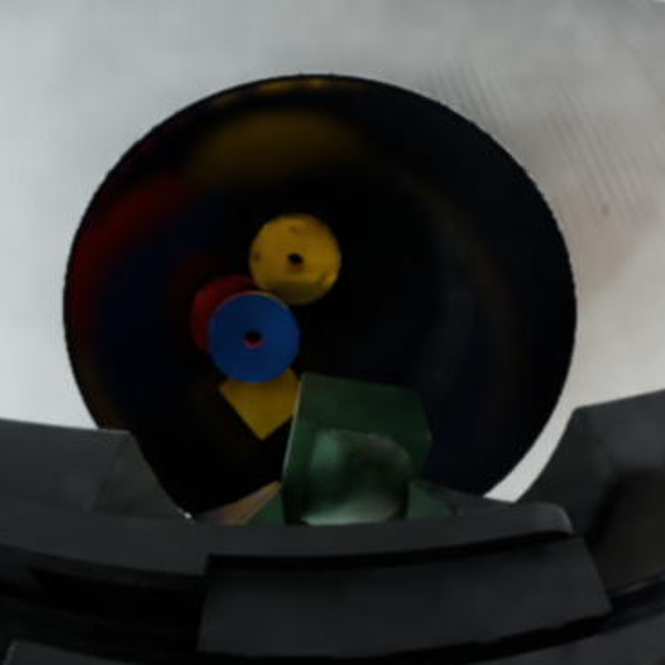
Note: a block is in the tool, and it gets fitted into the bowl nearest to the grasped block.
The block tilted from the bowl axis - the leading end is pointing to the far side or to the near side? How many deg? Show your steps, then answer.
Leading end at x=349, y=430
30 mm back along its center line: x=350, y=485
If it were straight, that would be at x=350, y=486
The difference has a component of 1.1 px to the near side
At about 2.7 px/mm, that's 1.1 / 2.7 = 0.4 mm
Its back end leans asin(0.4 / 30) = 1° that way, so its leading end points to the far side
Answer: 1 degree to the far side
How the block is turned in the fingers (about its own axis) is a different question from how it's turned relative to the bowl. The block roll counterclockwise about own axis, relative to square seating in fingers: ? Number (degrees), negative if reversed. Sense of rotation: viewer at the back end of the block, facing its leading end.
-13
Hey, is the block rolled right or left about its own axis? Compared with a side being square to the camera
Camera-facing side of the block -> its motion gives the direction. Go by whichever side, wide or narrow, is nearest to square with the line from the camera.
right
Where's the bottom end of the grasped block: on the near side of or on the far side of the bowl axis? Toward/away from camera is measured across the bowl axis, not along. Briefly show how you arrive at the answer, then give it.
Leading end at x=349, y=430, bowl at x=314, y=355
Gap along the axis ≈ 2.6 mm
Pushed straight in, it lands at x=348, y=426
Its miss has a component of 69.6 px to the far side
Scale that way ≈ 2.68 px/mm
Offset = 69.6 / 2.68 = 26.0 mm
Answer: far side
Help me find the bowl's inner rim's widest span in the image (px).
506
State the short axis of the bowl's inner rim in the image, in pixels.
464
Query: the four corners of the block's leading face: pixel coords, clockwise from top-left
x=302, y=370, x=418, y=388, x=391, y=481, x=284, y=466
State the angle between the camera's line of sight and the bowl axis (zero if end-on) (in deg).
25
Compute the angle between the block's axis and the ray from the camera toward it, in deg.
32
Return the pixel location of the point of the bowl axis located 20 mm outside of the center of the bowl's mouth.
x=311, y=385
